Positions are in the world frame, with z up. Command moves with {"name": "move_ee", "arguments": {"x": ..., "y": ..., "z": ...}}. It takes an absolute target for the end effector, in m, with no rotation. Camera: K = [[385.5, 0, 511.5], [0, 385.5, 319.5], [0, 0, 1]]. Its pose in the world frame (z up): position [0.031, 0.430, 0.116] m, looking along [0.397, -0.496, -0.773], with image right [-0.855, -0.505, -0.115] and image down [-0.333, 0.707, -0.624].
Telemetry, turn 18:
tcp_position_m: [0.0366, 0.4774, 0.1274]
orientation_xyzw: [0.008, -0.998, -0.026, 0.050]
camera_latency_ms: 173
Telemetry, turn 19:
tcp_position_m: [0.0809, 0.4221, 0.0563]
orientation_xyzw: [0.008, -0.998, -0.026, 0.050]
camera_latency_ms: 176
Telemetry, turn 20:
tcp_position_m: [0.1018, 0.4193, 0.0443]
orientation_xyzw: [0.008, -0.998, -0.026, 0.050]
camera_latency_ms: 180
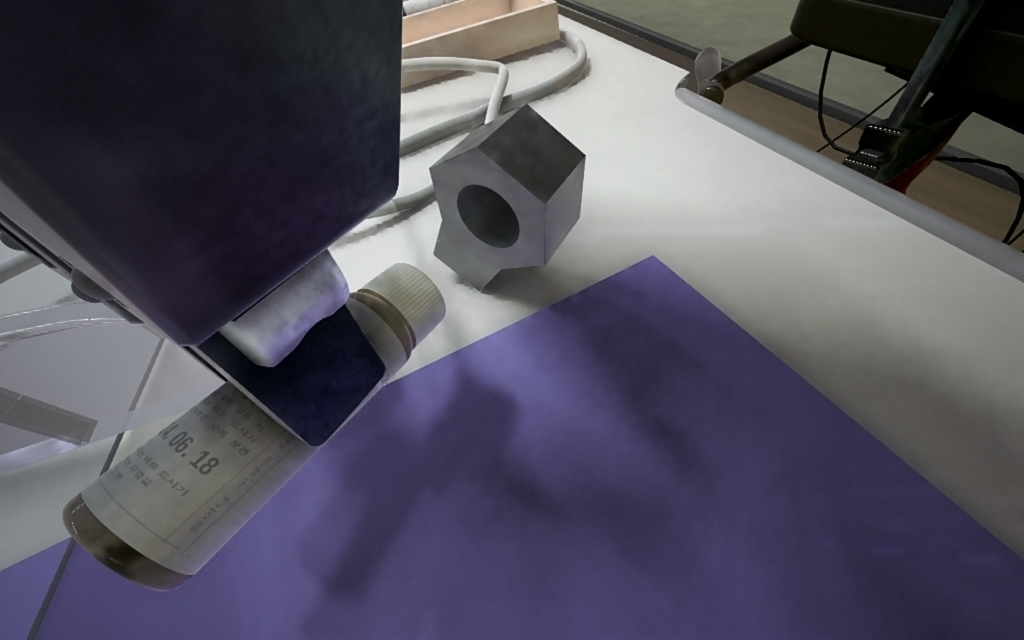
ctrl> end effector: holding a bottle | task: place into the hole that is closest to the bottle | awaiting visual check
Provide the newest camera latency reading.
180 ms

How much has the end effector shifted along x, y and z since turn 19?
[0.0209, -0.0028, -0.0120]

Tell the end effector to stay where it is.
{"name": "move_ee", "arguments": {"x": 0.1018, "y": 0.4193, "z": 0.0443}}
